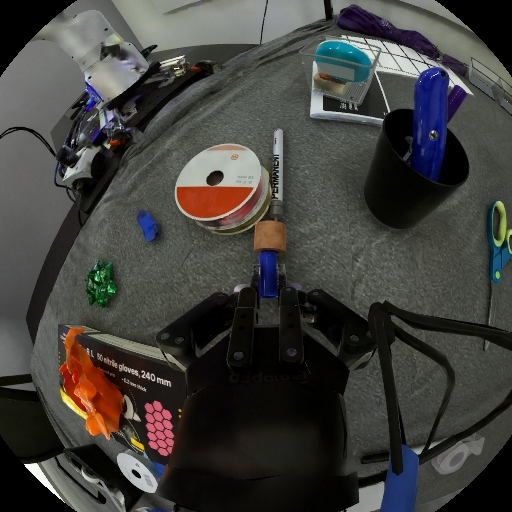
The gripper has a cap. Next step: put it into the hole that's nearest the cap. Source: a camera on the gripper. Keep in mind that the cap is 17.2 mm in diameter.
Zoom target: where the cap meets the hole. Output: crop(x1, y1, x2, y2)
crop(210, 240, 310, 340)
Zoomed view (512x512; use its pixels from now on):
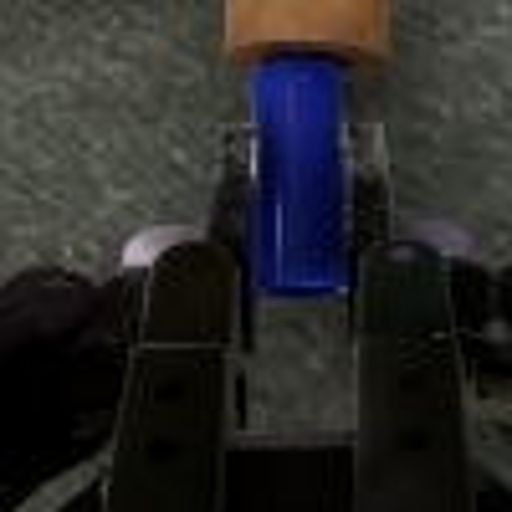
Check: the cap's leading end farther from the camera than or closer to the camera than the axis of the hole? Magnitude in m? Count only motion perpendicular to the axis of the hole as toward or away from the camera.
Can't tell exactly from this view: probably between 0.0070 m closer and 0.0080 m farther. I'd look again from closer, or from another side.
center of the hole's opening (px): (306, 63)
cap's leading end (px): (295, 73)
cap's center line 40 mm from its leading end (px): (302, 290)
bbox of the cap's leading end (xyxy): [248, 56, 342, 88]
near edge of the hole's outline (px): (307, 49)
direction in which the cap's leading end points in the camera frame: [-0.02, -0.94, 0.33]
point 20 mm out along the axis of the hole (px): (303, 171)
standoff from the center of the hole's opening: 0.0015 m
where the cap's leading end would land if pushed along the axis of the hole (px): (295, 65)
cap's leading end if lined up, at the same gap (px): (306, 71)
